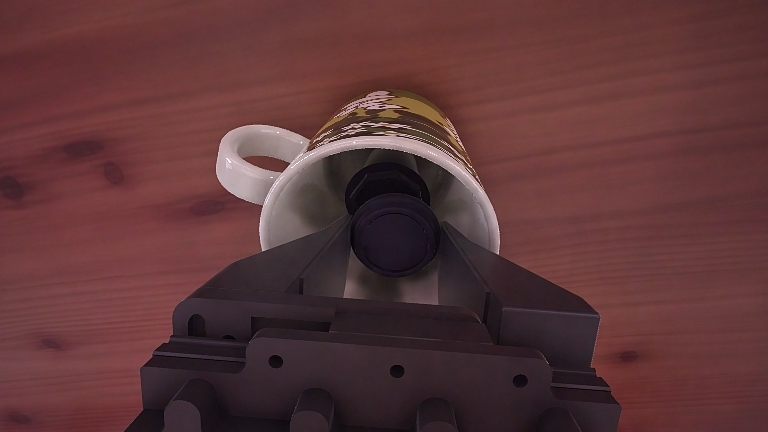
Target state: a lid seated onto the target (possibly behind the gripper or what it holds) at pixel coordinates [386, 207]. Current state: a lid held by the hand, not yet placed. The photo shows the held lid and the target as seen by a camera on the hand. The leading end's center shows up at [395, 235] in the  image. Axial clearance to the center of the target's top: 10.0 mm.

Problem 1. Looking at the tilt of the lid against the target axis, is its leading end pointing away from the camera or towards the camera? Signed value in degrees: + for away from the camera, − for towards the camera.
+6

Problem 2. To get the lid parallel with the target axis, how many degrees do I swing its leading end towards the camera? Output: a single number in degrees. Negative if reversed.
+6

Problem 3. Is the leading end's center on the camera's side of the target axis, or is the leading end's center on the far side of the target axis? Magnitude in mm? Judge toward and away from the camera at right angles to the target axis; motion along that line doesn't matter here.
far side, 6.4 mm

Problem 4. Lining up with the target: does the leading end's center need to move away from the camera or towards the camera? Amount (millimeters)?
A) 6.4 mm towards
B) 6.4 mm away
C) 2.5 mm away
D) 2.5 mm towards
A

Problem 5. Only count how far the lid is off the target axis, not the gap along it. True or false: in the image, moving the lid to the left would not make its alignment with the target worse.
True

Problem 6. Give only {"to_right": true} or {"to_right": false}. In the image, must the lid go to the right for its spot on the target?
{"to_right": false}

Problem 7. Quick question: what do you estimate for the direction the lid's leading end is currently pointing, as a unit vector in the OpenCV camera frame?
[0.05, -0.44, 0.90]

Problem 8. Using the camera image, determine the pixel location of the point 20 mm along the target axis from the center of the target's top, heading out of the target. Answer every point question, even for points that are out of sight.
[383, 235]

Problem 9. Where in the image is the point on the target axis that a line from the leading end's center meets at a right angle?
[385, 220]
